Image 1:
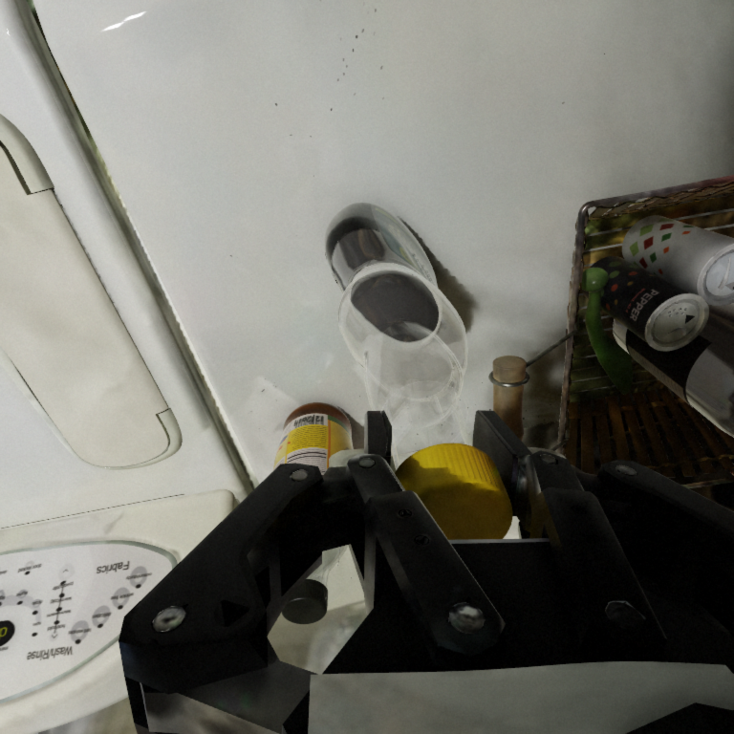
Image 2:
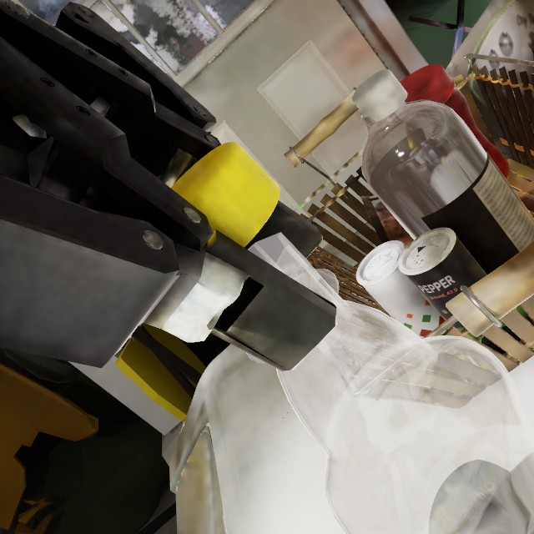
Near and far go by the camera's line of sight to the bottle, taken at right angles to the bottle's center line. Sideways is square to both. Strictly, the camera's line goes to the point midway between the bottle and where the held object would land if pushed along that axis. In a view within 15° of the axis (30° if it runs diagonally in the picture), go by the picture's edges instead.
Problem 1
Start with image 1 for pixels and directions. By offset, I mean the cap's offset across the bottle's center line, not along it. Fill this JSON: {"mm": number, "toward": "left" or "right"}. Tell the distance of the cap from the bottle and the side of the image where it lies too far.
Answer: {"mm": 1, "toward": "right"}
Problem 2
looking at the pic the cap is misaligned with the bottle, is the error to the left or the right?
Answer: to the right
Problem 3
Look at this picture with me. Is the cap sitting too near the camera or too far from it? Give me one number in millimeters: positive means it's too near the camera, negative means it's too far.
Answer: -4 mm
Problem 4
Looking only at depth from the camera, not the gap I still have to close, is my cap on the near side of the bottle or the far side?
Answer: It's on the far side.
